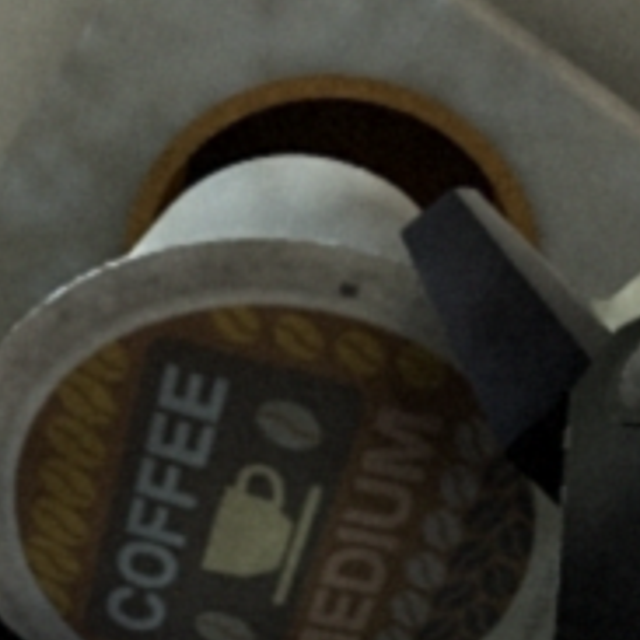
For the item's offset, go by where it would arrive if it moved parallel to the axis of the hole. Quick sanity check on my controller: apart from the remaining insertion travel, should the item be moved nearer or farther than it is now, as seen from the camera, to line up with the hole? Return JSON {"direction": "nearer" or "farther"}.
{"direction": "nearer"}

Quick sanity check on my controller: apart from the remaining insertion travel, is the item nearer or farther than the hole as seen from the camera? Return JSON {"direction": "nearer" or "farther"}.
{"direction": "farther"}

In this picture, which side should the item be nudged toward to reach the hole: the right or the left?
It should be nudged toward the right.
